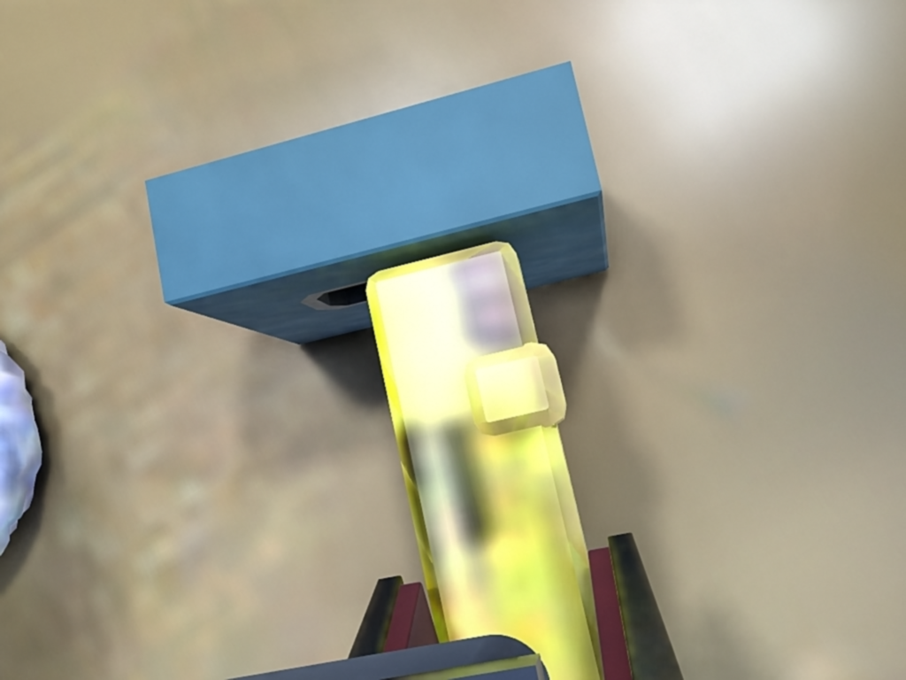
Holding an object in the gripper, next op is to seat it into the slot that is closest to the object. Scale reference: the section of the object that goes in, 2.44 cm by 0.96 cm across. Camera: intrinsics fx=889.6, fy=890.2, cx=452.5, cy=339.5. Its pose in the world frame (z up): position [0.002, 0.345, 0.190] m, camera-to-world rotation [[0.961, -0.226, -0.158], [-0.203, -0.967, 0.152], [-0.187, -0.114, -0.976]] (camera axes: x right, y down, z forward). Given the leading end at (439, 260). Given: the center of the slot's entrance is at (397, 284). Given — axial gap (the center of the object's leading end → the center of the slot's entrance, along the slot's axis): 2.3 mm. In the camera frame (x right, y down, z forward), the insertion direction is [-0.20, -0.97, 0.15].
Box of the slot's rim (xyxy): [316, 261, 476, 305]
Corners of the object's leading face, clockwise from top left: (362, 272), (508, 235), (513, 248), (375, 282)
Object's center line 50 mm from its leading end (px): (509, 575)
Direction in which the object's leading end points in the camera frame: [-0.21, -0.96, 0.16]
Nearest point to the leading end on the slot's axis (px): (399, 296)
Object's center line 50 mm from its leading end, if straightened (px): (505, 576)
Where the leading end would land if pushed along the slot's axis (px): (436, 246)

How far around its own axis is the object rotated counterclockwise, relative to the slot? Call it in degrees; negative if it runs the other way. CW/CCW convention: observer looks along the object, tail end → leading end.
-2.2

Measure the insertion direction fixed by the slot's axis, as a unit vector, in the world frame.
[0.00, 1.00, 0.00]

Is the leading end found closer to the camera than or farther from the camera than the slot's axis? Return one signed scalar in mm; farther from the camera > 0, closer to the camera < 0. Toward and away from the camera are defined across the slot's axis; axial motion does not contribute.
-21.0

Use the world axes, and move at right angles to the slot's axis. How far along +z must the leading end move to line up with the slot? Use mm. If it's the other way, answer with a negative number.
-19.2

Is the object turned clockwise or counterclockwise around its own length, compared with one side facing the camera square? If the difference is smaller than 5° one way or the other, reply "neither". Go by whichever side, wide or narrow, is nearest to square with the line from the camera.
Counterclockwise

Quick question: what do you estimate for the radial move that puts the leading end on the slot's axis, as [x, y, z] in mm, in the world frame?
[-11.6, 0.0, -19.2]

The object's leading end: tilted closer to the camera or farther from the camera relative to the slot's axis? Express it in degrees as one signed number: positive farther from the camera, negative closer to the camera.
0.6

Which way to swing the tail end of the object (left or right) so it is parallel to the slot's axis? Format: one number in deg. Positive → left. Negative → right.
0.5

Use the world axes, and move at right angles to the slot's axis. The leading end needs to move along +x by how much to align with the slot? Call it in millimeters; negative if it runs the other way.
-11.6
